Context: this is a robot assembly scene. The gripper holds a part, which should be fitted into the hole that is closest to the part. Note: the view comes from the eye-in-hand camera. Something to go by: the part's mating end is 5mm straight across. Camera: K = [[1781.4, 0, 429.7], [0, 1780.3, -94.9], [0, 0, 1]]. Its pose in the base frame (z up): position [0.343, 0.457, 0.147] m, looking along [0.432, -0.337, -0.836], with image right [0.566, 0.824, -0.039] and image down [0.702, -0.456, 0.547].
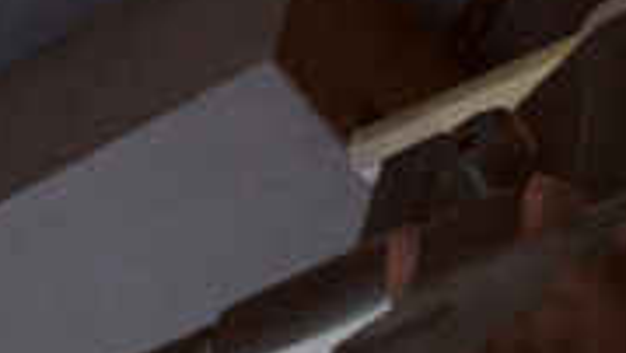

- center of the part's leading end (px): [363, 159]
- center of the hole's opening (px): [378, 131]
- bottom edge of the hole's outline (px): [393, 163]
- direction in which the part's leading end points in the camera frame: [-0.81, 0.40, 0.42]
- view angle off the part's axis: 60 degrees
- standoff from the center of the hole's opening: 1.4 mm
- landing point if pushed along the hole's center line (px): [351, 165]
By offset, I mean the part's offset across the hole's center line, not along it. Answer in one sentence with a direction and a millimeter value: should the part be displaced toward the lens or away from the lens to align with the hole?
It should be displaced 8.3 mm away from the lens.
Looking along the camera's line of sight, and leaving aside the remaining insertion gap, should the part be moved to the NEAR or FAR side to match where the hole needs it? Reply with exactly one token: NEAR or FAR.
FAR
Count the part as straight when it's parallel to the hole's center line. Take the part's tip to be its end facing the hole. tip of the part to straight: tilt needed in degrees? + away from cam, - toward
-5°
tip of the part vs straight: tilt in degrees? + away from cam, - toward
+5°
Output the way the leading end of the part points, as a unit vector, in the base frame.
[0.01, -0.99, -0.10]
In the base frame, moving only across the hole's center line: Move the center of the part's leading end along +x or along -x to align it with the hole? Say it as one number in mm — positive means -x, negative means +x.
-3.2
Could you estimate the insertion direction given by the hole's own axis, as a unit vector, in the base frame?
[0.00, -1.00, 0.00]
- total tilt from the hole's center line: 6 degrees
